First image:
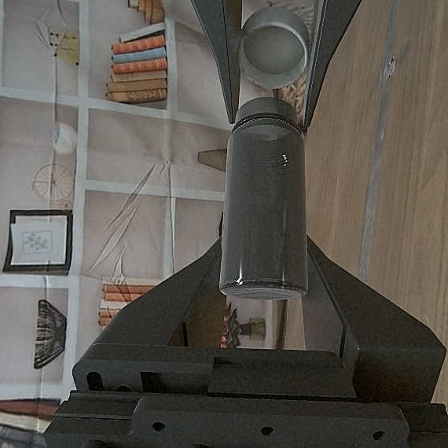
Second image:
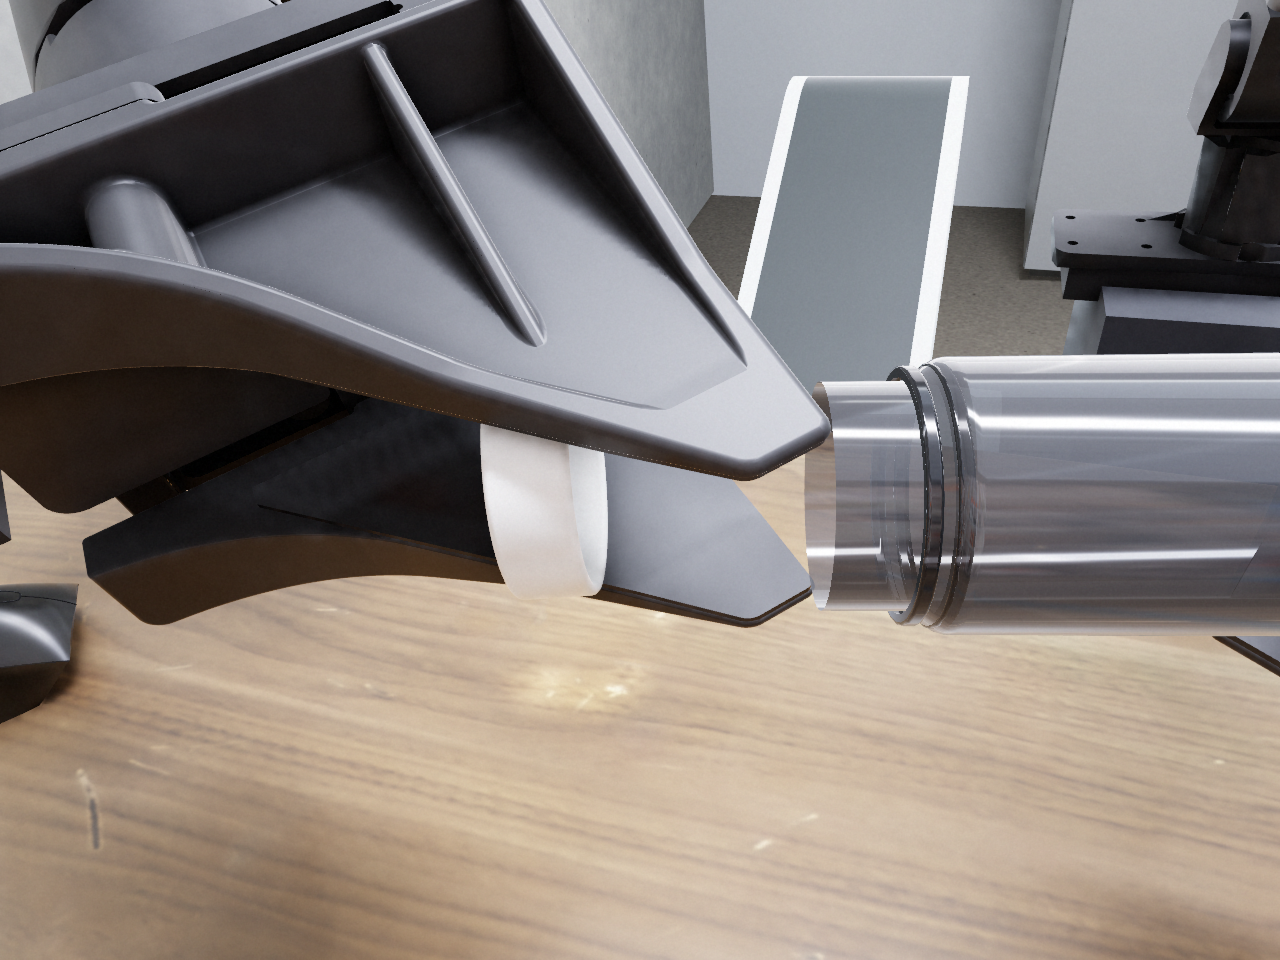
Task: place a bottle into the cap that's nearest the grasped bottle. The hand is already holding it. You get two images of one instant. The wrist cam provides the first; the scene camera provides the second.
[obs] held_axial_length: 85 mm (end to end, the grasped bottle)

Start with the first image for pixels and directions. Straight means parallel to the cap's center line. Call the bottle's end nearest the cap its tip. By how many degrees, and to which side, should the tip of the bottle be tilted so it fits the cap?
4.3° to the right

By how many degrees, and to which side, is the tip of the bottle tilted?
4.3° to the left
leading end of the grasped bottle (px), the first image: (266, 120)

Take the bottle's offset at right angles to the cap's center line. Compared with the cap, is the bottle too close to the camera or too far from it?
Too far

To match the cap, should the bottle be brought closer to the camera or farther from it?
Closer
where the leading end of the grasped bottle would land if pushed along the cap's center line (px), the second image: (587, 513)
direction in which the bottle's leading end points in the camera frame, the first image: [0.03, -0.96, 0.29]

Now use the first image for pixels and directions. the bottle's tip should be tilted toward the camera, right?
no

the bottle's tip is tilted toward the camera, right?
yes
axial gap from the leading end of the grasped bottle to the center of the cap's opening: 31 mm
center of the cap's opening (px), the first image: (272, 59)
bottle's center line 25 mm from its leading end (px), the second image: (1010, 495)
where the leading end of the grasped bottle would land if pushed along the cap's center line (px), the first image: (271, 73)
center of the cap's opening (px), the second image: (589, 468)
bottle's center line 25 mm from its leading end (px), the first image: (265, 165)
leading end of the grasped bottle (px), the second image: (818, 495)
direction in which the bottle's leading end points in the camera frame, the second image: [-1.00, 0.00, 0.06]
